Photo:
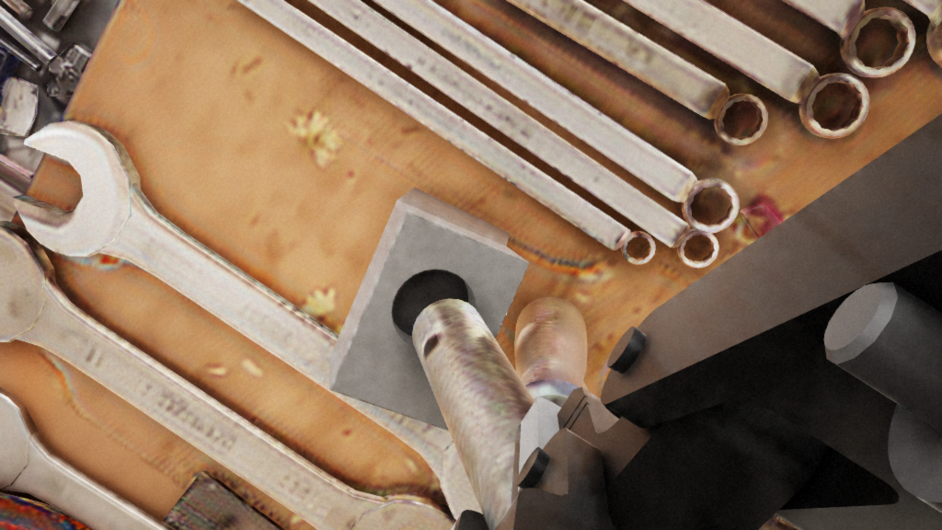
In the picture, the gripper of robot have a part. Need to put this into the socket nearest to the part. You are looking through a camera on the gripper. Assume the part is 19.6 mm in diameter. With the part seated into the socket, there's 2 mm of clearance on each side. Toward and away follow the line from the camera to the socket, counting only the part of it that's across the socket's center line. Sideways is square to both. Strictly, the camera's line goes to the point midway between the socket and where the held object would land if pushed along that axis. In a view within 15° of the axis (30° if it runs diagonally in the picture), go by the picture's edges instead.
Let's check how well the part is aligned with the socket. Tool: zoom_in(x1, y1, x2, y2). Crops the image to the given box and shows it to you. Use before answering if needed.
zoom_in(270, 180, 550, 460)
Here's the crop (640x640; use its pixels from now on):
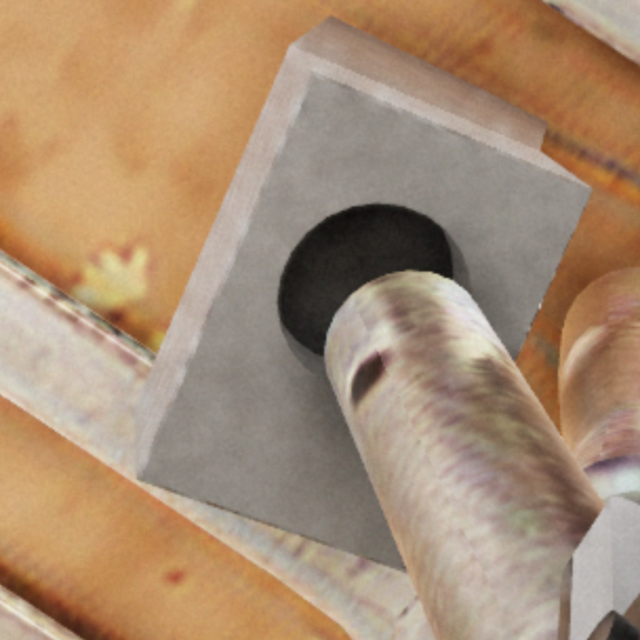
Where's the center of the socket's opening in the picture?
(375, 299)
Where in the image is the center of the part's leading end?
(406, 348)
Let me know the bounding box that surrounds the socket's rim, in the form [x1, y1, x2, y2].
[277, 202, 472, 393]
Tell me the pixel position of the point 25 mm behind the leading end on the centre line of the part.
(453, 438)
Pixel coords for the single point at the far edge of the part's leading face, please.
(443, 413)
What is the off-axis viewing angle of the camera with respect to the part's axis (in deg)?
25
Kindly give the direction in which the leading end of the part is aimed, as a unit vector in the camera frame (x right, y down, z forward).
[-0.22, -0.29, 0.93]
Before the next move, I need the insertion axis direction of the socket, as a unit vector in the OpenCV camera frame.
[-0.19, -0.20, 0.96]
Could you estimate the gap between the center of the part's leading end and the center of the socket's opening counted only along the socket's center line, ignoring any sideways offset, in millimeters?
5
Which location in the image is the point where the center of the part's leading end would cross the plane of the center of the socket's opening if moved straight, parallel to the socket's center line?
(399, 336)
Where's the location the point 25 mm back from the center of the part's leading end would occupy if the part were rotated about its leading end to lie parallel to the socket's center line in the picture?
(445, 417)
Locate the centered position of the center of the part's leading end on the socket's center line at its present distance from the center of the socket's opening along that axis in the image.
(382, 310)
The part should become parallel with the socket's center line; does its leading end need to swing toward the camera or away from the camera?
Away
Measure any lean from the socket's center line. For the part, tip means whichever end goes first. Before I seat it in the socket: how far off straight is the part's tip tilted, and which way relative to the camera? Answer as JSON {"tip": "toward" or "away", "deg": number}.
{"tip": "toward", "deg": 6}
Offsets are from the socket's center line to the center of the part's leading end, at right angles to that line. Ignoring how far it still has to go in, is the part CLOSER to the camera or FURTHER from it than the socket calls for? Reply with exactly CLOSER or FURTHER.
FURTHER
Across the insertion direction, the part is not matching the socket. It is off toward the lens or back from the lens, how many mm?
Back from the lens, 6 mm.
